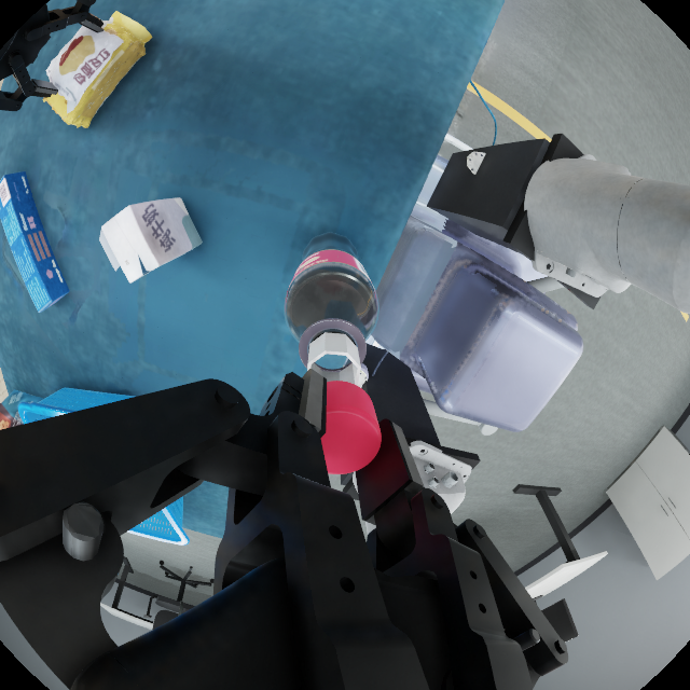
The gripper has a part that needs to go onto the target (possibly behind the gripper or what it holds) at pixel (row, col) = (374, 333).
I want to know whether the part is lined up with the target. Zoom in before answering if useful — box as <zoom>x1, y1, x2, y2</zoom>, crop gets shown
<zoom>250, 300, 450, 500</zoom>
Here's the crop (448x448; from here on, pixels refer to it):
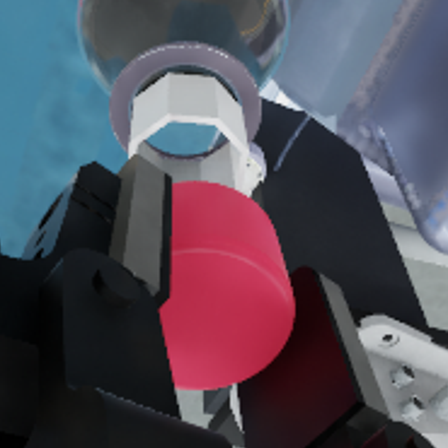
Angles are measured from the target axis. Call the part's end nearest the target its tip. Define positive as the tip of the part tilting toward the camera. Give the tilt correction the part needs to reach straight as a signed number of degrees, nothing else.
9.9
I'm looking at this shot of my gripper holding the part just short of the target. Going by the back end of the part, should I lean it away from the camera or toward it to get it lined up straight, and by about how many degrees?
Away from the camera, 9.9°
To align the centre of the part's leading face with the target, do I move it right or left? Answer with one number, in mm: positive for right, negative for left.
-0.7
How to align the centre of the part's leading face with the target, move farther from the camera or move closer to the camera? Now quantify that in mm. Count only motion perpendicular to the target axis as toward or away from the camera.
Closer, 6.0 mm
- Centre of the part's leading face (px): (194, 256)
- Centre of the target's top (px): (187, 167)
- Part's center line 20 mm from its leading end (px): (199, 323)
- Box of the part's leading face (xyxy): [109, 180, 278, 323]
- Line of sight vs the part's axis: 31.4°
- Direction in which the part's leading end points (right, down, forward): [-0.06, -0.32, 0.95]
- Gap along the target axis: 19.9 mm
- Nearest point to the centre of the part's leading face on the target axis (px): (189, 231)
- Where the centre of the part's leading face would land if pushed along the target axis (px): (191, 191)
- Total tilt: 9.9°
